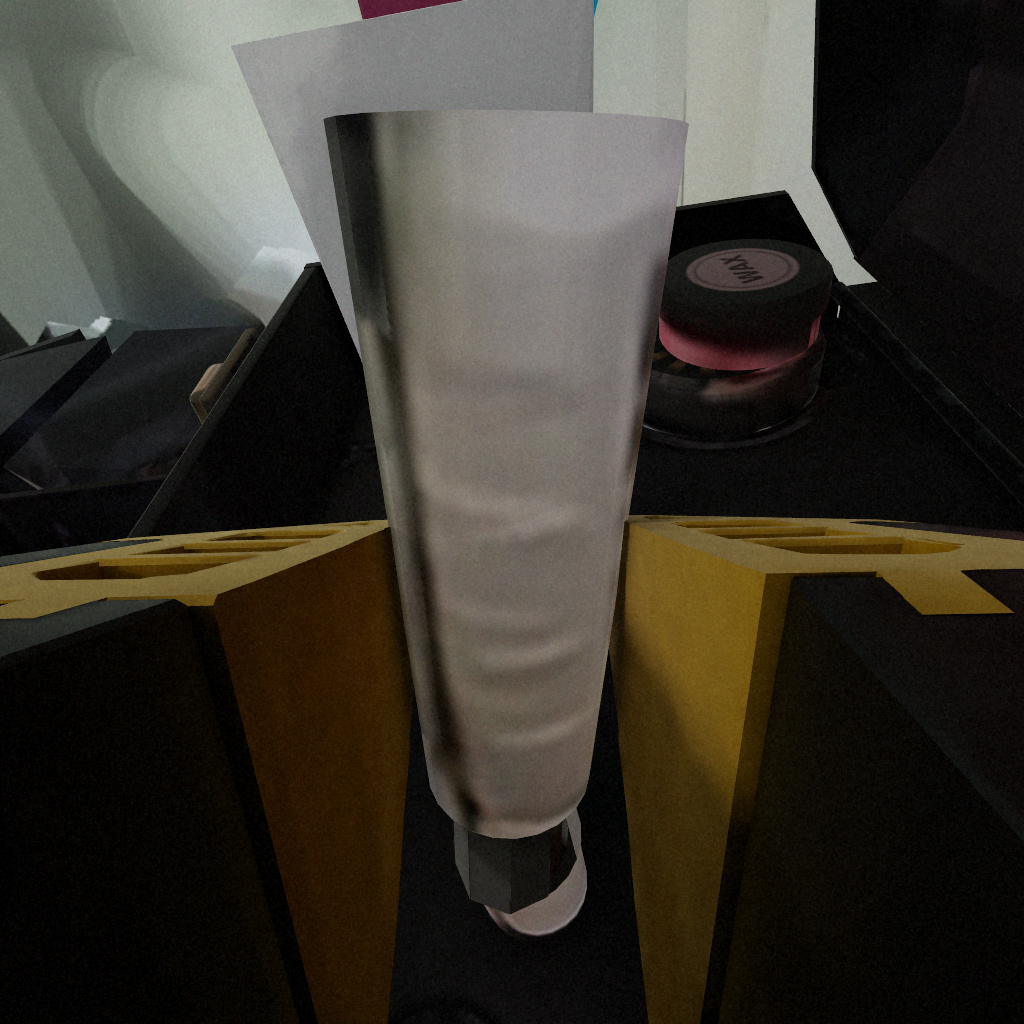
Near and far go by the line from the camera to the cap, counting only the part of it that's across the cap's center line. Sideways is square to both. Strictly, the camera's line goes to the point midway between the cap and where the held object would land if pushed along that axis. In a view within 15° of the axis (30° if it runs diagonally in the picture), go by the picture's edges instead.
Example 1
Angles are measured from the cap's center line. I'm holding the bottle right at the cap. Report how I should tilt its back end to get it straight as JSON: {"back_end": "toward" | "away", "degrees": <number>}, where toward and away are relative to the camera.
{"back_end": "toward", "degrees": 10}

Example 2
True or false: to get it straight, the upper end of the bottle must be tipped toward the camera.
True

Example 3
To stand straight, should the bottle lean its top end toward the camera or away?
toward

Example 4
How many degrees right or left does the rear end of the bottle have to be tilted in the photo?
13° left.

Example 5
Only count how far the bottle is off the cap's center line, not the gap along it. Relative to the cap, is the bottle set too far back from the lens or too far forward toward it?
Too far forward toward the lens, 6.5 mm.

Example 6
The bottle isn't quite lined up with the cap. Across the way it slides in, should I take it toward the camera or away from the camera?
away

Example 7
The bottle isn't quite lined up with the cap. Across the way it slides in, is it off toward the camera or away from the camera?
toward

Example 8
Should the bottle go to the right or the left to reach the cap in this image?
The right
